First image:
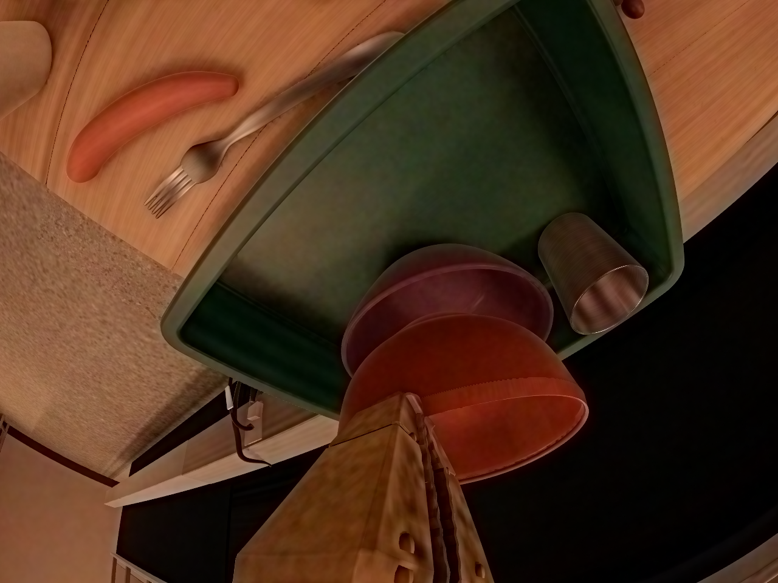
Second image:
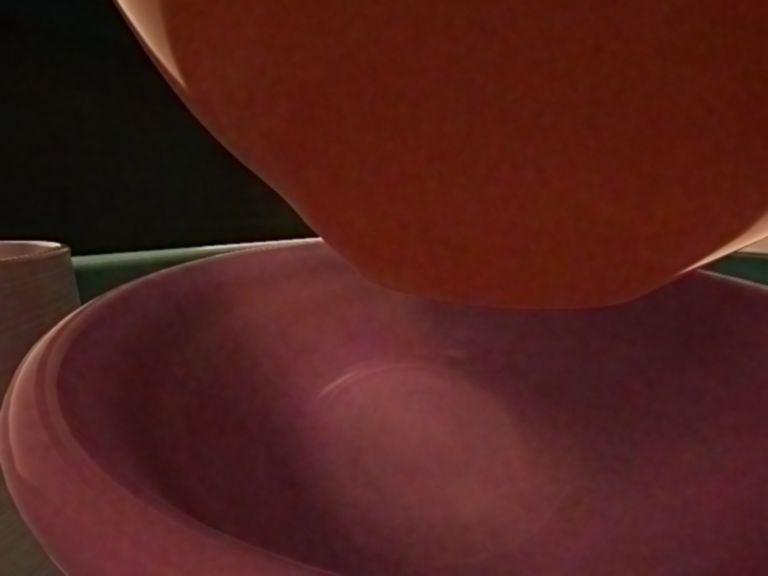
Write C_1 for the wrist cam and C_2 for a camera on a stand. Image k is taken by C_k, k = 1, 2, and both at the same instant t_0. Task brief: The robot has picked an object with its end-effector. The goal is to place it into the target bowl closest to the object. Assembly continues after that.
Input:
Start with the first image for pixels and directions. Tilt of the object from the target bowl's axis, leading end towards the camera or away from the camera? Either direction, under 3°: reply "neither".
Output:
neither

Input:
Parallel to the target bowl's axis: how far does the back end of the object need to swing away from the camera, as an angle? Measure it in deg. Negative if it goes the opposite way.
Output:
-1

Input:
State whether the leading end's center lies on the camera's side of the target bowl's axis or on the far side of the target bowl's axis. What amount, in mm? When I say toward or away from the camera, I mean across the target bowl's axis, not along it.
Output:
Camera's side, 16.4 mm

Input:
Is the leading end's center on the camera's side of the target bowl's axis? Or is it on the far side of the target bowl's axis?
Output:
Camera's side

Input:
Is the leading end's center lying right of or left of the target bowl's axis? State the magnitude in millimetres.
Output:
Left, 6.4 mm

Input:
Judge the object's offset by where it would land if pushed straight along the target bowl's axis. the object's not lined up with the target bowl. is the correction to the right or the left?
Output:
to the right

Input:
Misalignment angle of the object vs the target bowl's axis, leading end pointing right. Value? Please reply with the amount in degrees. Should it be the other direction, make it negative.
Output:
0
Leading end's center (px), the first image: (440, 342)
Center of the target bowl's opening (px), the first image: (452, 350)
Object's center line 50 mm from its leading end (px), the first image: (456, 408)
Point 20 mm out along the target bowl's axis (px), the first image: (458, 373)
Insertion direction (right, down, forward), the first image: [-0.09, -0.68, 0.73]
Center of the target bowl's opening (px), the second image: (427, 263)
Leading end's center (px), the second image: (476, 266)
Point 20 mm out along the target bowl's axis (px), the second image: (430, 196)
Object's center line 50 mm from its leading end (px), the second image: (498, 29)
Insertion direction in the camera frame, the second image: [0.00, 0.96, 0.29]
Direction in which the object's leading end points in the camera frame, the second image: [0.00, 0.96, 0.28]
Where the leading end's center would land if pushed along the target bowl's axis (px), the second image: (475, 274)
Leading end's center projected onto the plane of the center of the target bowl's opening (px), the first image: (440, 339)

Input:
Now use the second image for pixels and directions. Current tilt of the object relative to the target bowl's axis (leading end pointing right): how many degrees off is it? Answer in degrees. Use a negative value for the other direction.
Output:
0
